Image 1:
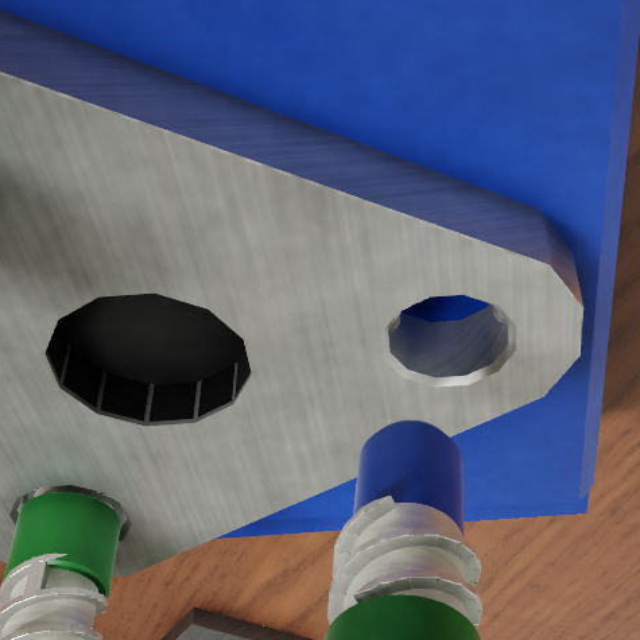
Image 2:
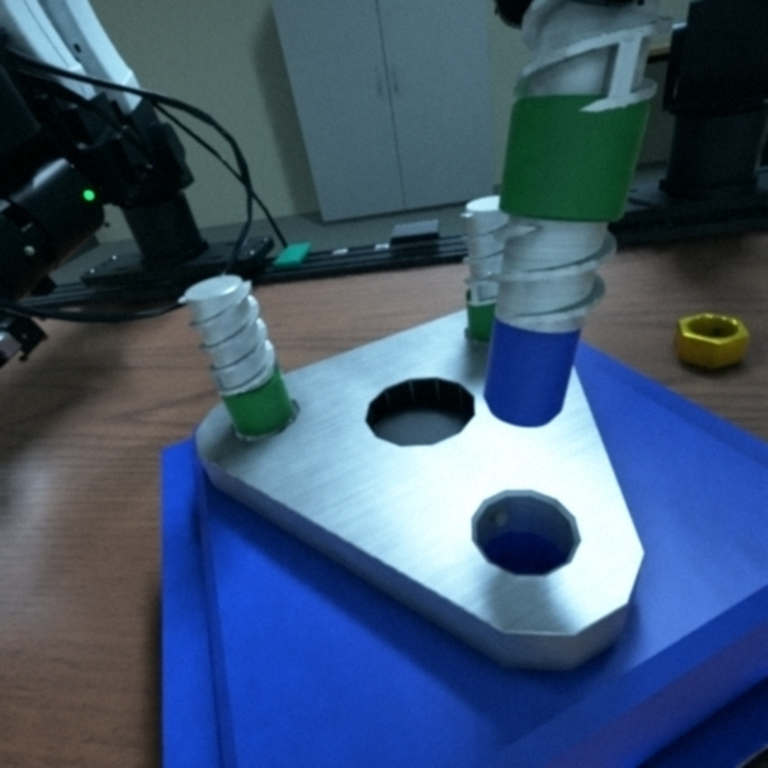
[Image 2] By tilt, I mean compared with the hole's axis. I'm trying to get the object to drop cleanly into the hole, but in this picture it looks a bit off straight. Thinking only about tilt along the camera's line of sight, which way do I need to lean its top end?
Toward the camera
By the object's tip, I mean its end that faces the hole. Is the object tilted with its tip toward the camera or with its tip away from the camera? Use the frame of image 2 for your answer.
It's tilted 10.9° with its tip toward the camera.
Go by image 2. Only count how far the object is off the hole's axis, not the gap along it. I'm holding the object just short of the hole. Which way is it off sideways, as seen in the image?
Left.
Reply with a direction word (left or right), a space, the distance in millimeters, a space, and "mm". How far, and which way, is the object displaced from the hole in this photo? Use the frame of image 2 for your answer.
left 0.8 mm
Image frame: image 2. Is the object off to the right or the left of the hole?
It's off to the left.
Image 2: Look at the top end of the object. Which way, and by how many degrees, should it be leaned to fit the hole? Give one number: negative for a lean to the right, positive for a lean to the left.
+9.3°
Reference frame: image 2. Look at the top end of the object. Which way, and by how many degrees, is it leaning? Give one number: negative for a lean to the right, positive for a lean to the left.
-9.3°
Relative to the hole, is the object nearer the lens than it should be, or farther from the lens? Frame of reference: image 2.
Farther
